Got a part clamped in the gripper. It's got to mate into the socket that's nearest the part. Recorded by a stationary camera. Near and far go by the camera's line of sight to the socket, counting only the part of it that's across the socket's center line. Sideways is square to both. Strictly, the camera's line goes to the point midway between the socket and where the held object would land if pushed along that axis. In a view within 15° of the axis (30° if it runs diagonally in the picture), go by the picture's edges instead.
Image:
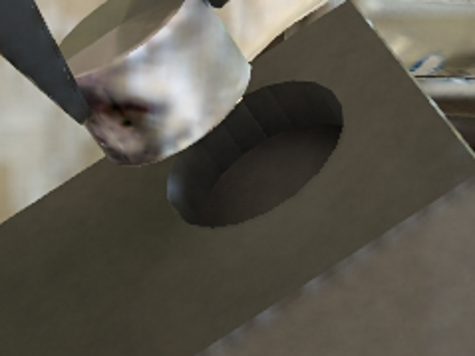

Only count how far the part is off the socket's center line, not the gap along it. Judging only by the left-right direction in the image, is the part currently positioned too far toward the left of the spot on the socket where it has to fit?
Yes

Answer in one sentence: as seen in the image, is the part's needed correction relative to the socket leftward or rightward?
Its needed correction is rightward.

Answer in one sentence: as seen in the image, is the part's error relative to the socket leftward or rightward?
Its error is leftward.

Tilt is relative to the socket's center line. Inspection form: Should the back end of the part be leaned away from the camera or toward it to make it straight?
The back end should be leaned 8° toward the camera.

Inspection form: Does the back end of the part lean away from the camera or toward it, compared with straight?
The back end leans 8° away from the camera.

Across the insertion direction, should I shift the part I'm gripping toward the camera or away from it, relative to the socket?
I should shift it away from the camera.

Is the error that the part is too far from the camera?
No
